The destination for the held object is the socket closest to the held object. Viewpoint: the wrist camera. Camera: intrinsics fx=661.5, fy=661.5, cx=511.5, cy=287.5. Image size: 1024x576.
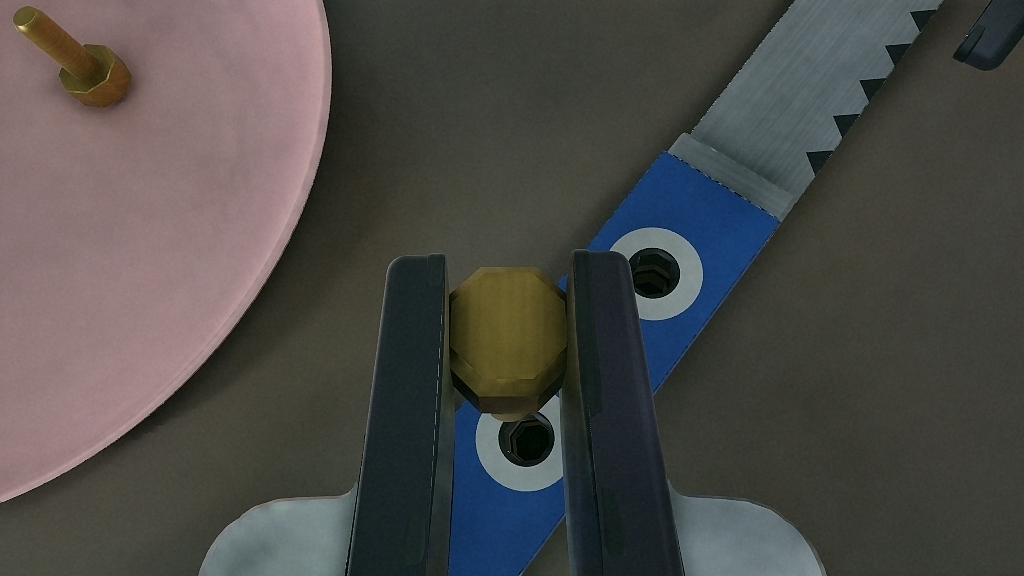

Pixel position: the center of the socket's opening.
[526, 437]
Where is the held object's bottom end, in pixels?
[508, 399]
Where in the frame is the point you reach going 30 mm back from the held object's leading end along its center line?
[508, 326]
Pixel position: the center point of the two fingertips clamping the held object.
[507, 306]
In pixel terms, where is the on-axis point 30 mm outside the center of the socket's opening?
[507, 422]
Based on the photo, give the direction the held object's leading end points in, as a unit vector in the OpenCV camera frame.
[0.00, 0.43, 0.90]
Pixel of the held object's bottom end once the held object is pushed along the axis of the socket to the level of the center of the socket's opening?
[530, 422]
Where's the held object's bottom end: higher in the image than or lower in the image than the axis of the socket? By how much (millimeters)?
Higher, 3.0 mm
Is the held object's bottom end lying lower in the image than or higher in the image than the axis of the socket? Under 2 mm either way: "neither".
Higher
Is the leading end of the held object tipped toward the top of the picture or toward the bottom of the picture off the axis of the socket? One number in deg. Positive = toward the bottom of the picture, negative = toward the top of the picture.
+8.4
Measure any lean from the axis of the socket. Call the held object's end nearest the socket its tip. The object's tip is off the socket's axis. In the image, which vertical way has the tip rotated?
Down
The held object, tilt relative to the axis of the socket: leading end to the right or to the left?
Left
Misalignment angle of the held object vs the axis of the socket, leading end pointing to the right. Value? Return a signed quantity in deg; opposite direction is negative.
-7.1
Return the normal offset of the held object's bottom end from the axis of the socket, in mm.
3.1 mm
